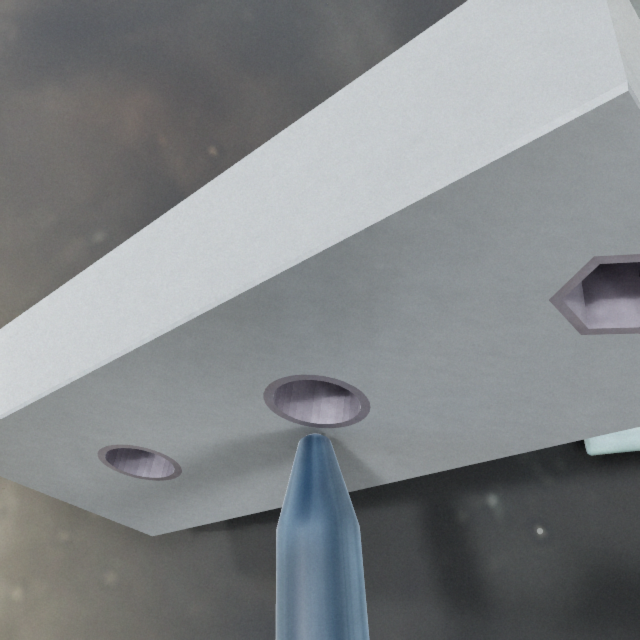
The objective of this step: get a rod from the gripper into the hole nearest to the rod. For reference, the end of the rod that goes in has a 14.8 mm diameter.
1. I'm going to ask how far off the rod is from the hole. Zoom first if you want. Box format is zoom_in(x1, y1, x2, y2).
zoom_in(90, 250, 440, 600)
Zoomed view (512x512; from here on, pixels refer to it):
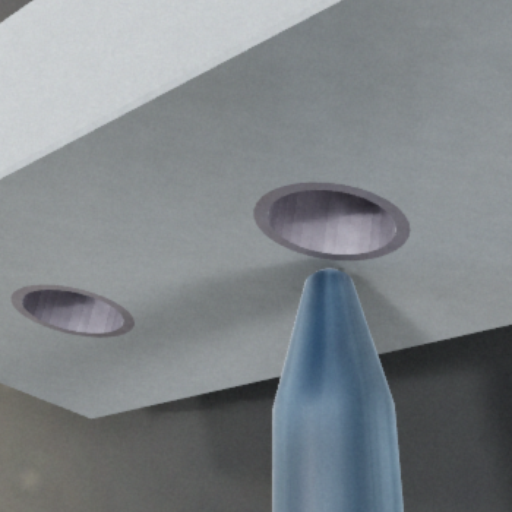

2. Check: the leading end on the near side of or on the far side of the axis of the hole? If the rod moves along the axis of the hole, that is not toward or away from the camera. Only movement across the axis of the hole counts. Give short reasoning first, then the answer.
Leading end at (328, 277), hole at (331, 223)
Gap along the axis ≈ 1.9 mm
Pushed straight in, it lands at (330, 264)
Its miss has a component of 40.2 px to the far side
Scale that way ≈ 3.54 px/mm
Offset = 40.2 / 3.54 = 11.4 mm
Answer: Far side

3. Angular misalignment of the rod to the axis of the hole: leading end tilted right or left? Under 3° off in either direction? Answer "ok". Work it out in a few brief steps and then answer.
Leading end at (328, 277)
20 mm back along its center line: (334, 417)
If it were straight, that would be at (308, 425)
The difference has a component of 23.5 px right
At about 8.21 px/mm, that's 23.5 / 8.21 = 2.9 mm
Its back end leans asin(2.9 / 20) = 8° that way, so its leading end points left
Answer: Left

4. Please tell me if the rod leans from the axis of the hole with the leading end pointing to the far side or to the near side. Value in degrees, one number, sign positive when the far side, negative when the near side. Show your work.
If it were straight, the rod would be seen about 64° from end-on
It's seen about 56° from end-on
Its back end leans 64 - 56 = 8° to the near side, so its leading end points to the far side
Answer: 8

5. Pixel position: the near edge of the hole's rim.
(335, 191)

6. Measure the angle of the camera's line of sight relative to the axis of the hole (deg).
61°

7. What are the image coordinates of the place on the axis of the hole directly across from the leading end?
(329, 237)
